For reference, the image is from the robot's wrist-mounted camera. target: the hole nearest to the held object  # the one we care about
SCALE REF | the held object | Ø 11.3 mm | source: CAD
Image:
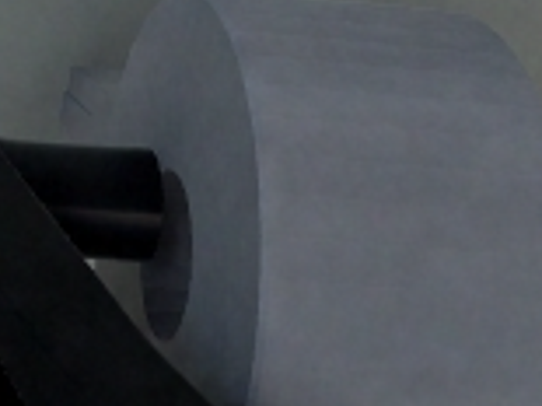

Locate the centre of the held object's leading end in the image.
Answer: (145, 204)

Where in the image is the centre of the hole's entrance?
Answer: (165, 254)

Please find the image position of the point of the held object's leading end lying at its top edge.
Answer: (147, 147)

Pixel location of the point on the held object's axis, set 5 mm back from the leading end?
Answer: (97, 201)

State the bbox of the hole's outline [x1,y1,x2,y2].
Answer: [140, 169, 192, 342]

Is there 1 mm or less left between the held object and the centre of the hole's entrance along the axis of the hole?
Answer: yes

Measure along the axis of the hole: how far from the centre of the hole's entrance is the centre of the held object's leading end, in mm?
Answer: 0.3 mm

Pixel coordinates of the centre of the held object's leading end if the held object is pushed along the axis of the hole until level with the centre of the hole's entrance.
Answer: (148, 204)

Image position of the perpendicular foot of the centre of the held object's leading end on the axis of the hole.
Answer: (162, 254)

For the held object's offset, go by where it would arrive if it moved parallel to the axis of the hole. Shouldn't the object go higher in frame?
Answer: No

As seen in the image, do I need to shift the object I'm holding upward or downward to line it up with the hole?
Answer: downward

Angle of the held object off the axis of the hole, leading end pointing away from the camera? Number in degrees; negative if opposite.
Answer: 0.3

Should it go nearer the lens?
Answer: Yes

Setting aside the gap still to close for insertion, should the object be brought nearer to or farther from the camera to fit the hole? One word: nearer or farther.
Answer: nearer
